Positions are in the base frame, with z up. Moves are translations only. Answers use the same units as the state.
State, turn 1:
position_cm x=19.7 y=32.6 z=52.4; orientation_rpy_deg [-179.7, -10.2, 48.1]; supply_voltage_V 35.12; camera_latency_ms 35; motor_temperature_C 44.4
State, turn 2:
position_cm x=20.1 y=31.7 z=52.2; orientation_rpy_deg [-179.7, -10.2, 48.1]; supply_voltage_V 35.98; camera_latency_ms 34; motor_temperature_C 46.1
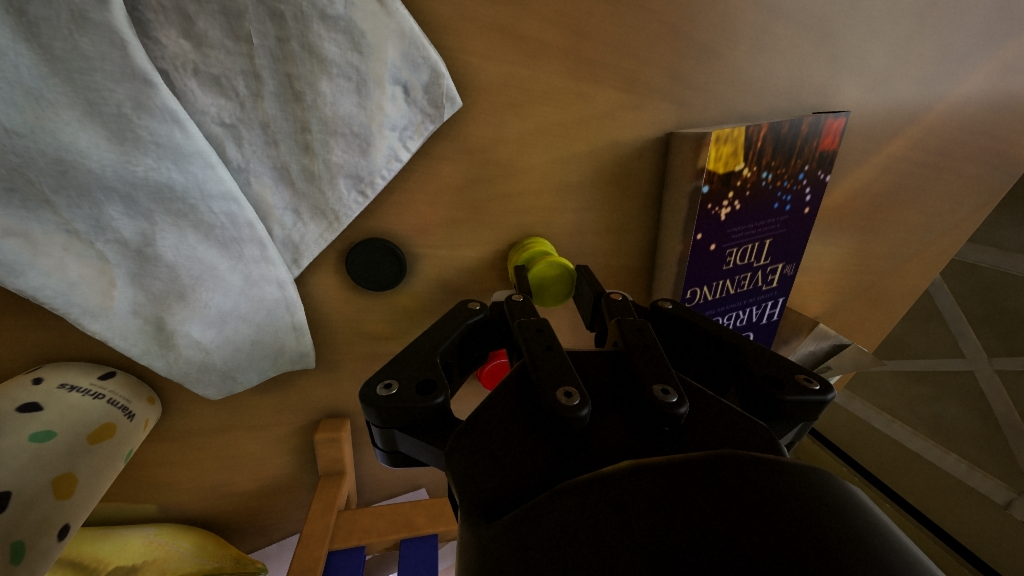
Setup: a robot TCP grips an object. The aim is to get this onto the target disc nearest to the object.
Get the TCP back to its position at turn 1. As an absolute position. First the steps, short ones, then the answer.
Now at x=20.1 y=31.7 z=52.2
Move by x=-0.4 y=0.9 z=0.2
x: 20.1 - 0.4 = 19.7
y: 31.7 + 0.9 = 32.6
z: 52.2 + 0.2 = 52.4
Answer: x=19.7 y=32.6 z=52.4

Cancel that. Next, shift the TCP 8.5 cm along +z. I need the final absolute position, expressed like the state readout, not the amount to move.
x=20.1 y=31.7 z=60.7

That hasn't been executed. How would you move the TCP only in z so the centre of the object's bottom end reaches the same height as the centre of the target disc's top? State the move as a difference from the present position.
x=0.0 y=0.0 z=-0.6
